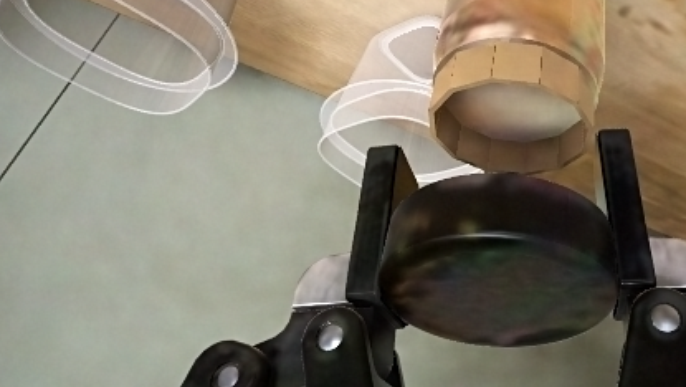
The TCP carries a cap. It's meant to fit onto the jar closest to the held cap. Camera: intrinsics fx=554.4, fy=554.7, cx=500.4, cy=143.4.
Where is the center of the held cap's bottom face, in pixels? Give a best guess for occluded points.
[501, 238]

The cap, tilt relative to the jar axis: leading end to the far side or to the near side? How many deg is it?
7° to the far side

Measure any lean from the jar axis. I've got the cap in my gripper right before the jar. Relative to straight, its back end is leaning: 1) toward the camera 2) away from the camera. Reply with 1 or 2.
1

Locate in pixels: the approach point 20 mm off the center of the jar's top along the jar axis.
[502, 201]

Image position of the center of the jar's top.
[510, 132]

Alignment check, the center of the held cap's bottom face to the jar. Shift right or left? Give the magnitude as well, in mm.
1 mm left

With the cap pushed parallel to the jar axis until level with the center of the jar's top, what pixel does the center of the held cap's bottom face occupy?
[513, 123]

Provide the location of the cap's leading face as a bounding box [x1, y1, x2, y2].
[389, 171, 613, 289]

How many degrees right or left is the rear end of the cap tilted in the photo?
3° right.

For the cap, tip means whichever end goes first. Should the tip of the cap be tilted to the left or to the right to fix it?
The tip should be tilted to the right.

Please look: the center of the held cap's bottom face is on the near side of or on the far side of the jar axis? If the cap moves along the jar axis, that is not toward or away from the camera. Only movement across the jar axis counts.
Near side

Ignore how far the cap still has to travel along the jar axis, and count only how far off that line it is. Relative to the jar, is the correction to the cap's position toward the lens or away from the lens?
Away from the lens

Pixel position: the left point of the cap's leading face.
[390, 231]

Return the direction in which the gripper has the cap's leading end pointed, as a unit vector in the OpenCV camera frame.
[0.04, -0.76, 0.65]

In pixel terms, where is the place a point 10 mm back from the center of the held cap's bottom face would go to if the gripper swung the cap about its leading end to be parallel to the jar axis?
[496, 283]
